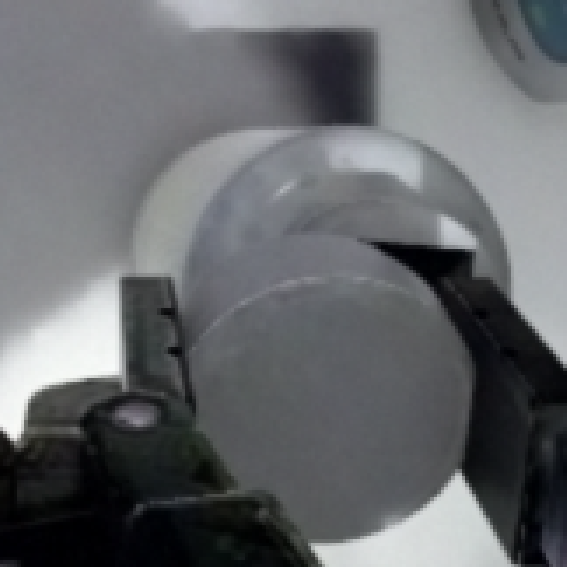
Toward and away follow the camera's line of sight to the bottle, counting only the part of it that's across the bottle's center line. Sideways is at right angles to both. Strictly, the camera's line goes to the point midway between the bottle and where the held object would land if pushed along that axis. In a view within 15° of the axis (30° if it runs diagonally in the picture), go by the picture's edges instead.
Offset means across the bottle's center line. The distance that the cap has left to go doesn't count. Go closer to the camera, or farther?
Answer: Farther.
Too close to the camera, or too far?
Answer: Too close.
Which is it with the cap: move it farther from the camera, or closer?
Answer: Move it farther from the camera, 13 mm.
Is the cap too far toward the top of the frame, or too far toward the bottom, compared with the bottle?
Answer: Too far toward the bottom
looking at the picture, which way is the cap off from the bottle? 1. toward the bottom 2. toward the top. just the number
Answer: 1
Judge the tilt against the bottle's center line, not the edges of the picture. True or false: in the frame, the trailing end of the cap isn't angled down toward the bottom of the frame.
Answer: False
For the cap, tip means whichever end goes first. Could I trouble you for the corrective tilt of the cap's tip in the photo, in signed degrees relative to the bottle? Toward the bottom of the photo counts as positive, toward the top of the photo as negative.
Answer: +19.6°
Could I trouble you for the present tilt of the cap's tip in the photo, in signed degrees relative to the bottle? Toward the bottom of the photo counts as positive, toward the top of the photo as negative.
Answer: -19.6°
